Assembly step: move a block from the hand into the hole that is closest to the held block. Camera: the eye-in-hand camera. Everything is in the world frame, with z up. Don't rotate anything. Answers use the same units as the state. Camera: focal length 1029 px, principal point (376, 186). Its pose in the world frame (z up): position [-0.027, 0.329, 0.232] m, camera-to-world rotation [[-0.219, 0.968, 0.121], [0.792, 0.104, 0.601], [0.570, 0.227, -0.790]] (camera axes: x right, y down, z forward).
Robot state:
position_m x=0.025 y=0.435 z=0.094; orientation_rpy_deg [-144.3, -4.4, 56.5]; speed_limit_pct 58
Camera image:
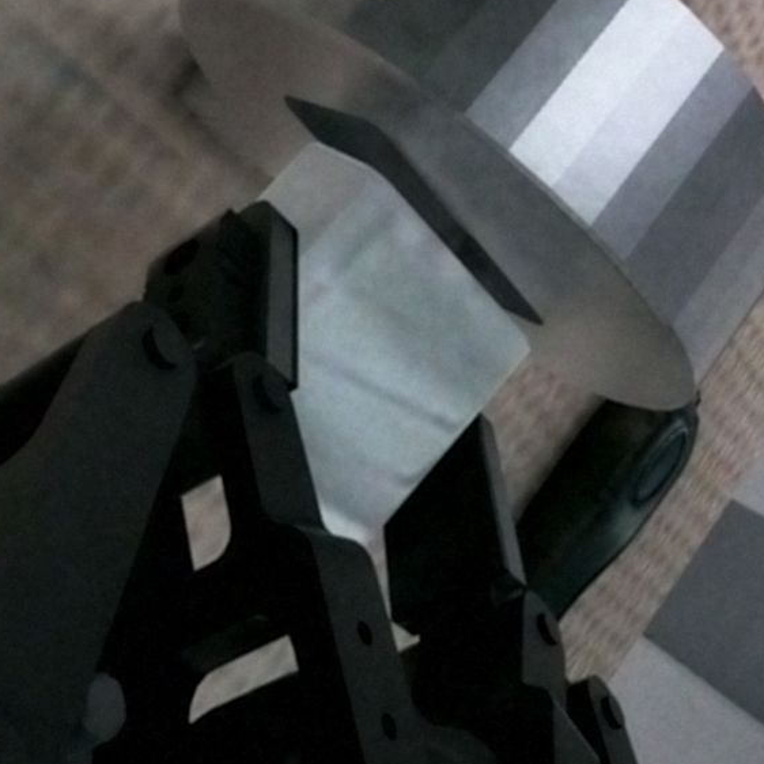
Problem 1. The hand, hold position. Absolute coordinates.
x=0.025 y=0.435 z=0.094
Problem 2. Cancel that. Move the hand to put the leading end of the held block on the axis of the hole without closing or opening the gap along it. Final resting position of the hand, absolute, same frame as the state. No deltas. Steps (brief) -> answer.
Now at x=0.025 y=0.435 z=0.094
Move by x=-0.003 y=-0.004 z=-0.001
x: 0.025 - 0.003 = 0.022
y: 0.435 - 0.004 = 0.431
z: 0.094 - 0.001 = 0.093
Final answer: x=0.022 y=0.431 z=0.093
